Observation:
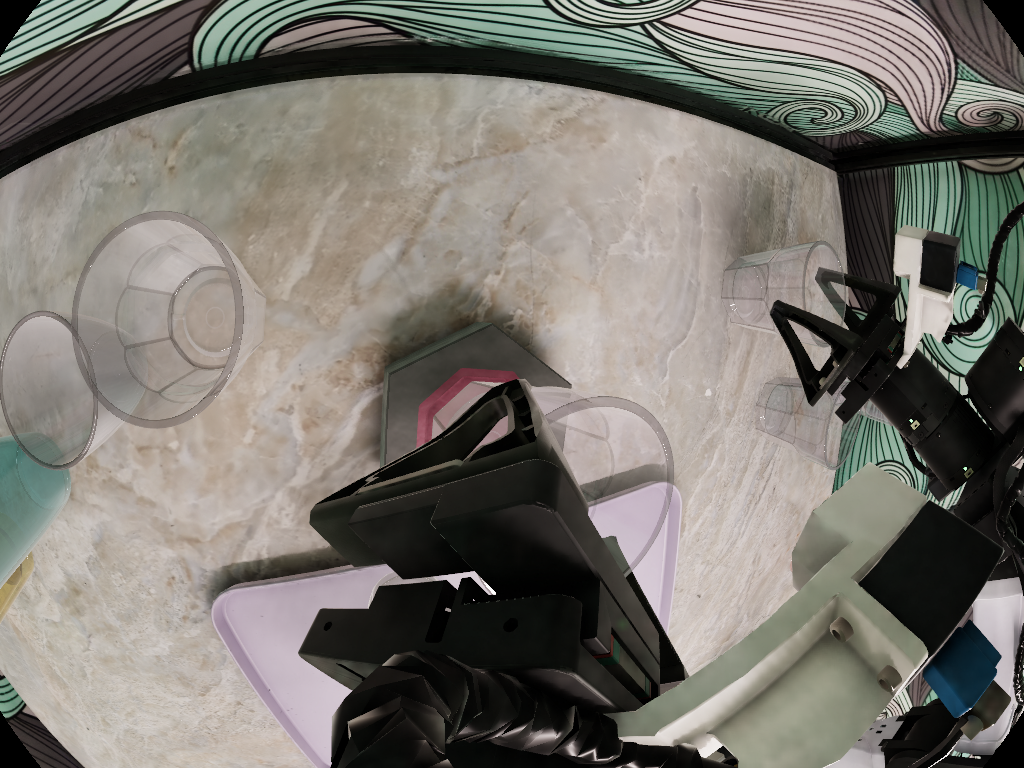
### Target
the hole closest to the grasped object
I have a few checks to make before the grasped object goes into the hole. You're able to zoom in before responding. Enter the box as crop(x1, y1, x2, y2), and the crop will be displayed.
crop(380, 330, 590, 540)
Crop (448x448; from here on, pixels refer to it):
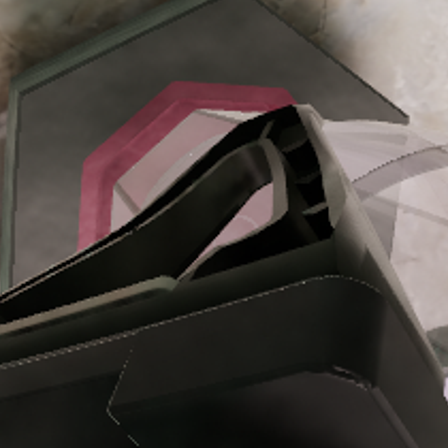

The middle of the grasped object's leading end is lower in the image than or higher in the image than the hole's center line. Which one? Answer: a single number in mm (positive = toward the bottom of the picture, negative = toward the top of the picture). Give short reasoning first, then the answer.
Leading end at (230, 234), hole at (217, 222)
Gap along the axis ≈ 18.2 mm
Pushed straight in, it lands at (209, 215)
Its miss has a component of 7.7 px toward the top of the picture
Scale that way ≈ 3.64 px/mm
Offset = 7.7 / 3.64 = 2.1 mm
Final answer: -2.1

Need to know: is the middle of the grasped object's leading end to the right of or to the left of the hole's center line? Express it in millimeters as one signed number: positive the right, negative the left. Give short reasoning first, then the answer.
Leading end at (230, 234), hole at (217, 222)
Gap along the axis ≈ 18.2 mm
Pushed straight in, it lands at (209, 215)
Its miss has a component of 7.5 px to the left
Scale that way ≈ 3.65 px/mm
Offset = 7.5 / 3.65 = 2.1 mm
Final answer: -2.1

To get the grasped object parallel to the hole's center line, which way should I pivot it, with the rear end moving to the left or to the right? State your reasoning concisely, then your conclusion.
Leading end at (230, 234)
10 mm back along its center line: (246, 247)
If it were straight, that would be at (244, 246)
The difference has a component of 2.8 px to the right
At about 4.07 px/mm, that's 2.8 / 4.07 = 0.7 mm
Its rear end leans asin(0.7 / 10) = 4° that way, so its leading end points to the left
Final answer: Left

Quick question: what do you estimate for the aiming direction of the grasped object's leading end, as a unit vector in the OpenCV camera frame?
[-0.42, -0.18, 0.89]

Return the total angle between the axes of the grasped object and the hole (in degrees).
4
